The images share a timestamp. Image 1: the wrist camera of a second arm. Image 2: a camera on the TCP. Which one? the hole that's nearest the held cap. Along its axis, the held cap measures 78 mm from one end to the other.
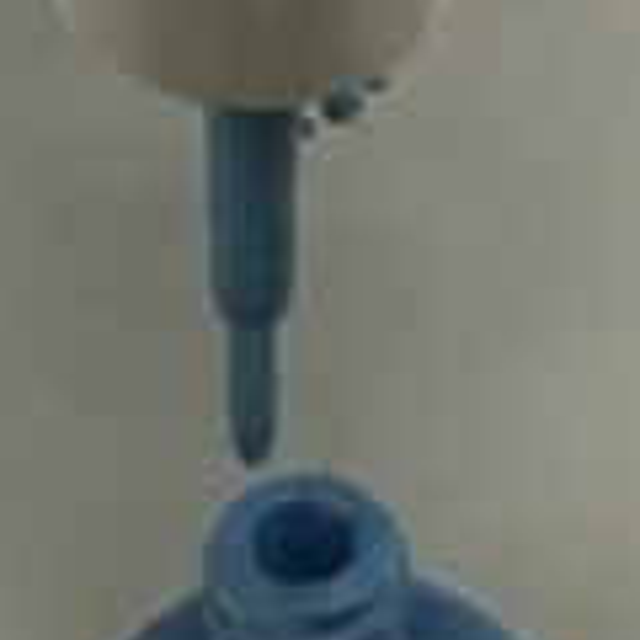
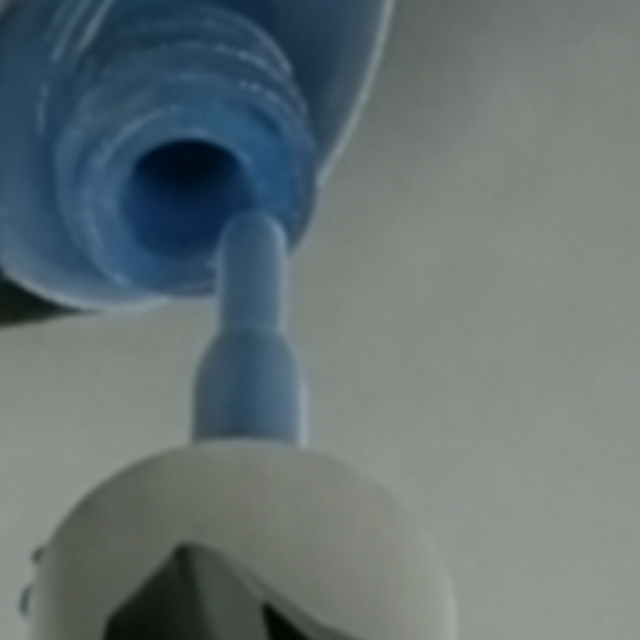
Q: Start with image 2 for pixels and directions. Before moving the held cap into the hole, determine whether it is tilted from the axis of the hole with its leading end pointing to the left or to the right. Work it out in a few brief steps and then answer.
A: Leading end at (252, 223)
20 mm back along its center line: (246, 437)
If it were straight, that would be at (278, 432)
The difference has a component of 31.5 px to the left
At about 23.74 px/mm, that's 31.5 / 23.74 = 1.3 mm
Its rear end leans asin(1.3 / 20) = 4° that way, so its leading end points to the right
Final answer: Right

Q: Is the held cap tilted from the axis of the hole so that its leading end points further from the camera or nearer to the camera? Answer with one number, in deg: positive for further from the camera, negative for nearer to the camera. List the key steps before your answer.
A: Leading end at (252, 223)
20 mm back along its center line: (246, 437)
If it were straight, that would be at (278, 432)
The difference has a component of 2.3 px further from the camera
At about 20.69 px/mm, that's 2.3 / 20.69 = 0.1 mm
Its rear end leans asin(0.1 / 20) = 0° that way
Final answer: 0

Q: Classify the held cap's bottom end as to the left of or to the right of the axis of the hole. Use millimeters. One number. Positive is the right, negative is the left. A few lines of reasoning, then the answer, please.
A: Leading end at (252, 223), hole at (189, 200)
Gap along the axis ≈ 5.9 mm
Pushed straight in, it lands at (246, 169)
Its miss has a component of 60.3 px to the right
Scale that way ≈ 20.85 px/mm
Offset = 60.3 / 20.85 = 2.9 mm
Final answer: 2.9

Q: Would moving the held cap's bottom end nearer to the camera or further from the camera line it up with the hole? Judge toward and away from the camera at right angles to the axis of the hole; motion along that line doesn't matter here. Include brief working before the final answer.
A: Image 2: leading end at (252, 223), hole at (189, 200)
Image 1: leading end at (252, 457), hole at (303, 540)
Let g be the gap along the axis, d the offset away from image 2's camera, and s the offset to the right in image 2
s ≈ 2.9 mm
In image 2 it looks 1.3 mm out along the axis: 0.43 g + 0.9 d - 0.02 s = 1.3
In image 1 it looks -2.8 mm across the axis (right is positive): 0.82 d - 0.57 s = -2.8
Solving: g = 6.1 mm, d = -1.4 mm
Final answer: Further
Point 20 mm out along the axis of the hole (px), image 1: (294, 302)
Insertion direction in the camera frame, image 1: [0.01, 0.58, 0.81]
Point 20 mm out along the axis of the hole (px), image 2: (206, 400)
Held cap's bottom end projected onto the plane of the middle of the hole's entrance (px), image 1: (256, 520)
